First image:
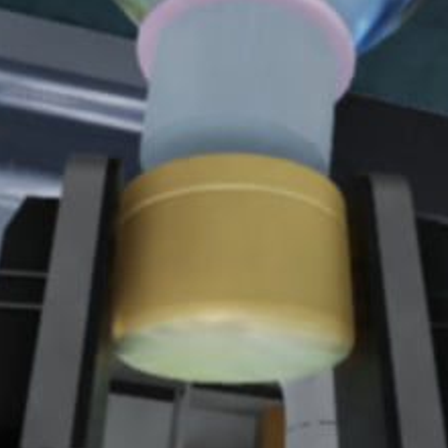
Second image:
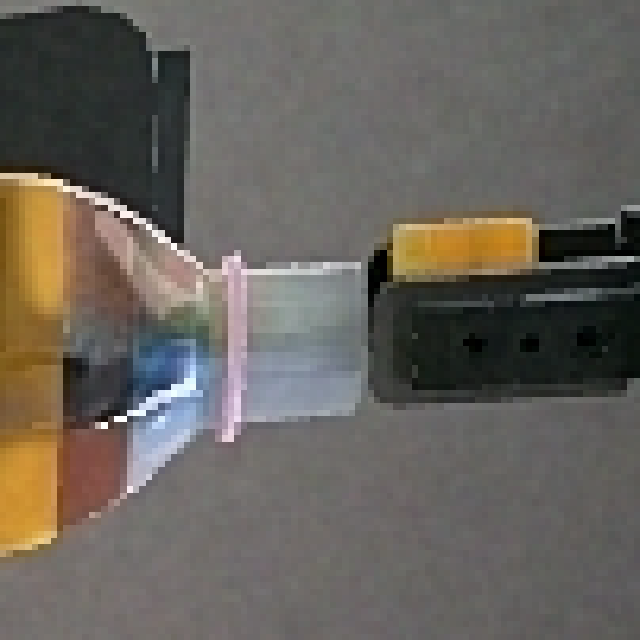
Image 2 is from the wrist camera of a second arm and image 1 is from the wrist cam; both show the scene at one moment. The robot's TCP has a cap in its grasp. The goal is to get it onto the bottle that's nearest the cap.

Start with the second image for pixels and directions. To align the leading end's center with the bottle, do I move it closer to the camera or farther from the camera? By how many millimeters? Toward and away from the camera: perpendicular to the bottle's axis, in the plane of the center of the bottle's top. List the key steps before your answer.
The second image: leading end at (387, 317), bottle at (355, 337)
The first image: leading end at (231, 210), bottle at (233, 170)
Let g be the gap along the axis, d the offset away from the second image's camera, and s the offset downward in the second image
s ≈ -3.2 mm
In the second image it looks 4.7 mm out along the axis: 0.99 g - 0.11 d = 4.7
In the first image it looks 0.4 mm across the axis (right is positive): -0.97 d + 0.23 s = 0.4
Solving: g = 4.6 mm, d = -1.2 mm
Answer: Farther, 1.2 mm
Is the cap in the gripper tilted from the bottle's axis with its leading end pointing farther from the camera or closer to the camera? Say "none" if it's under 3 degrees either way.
Farther
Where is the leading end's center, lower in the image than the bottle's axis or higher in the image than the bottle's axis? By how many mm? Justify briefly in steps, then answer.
Leading end at (387, 317), bottle at (355, 337)
Gap along the axis ≈ 4.6 mm
Pushed straight on, it lands at (357, 319)
Its miss has a component of 17.8 px up in the image
Scale that way ≈ 5.56 px/mm
Offset = 17.8 / 5.56 = 3.2 mm
Answer: Higher, 3.2 mm
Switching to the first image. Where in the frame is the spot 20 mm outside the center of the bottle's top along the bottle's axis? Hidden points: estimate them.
(217, 302)
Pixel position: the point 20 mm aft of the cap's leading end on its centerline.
(231, 348)
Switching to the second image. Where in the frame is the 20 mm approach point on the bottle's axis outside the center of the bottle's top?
(485, 328)
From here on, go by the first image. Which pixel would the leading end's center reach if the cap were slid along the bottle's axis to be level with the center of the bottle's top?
(235, 183)
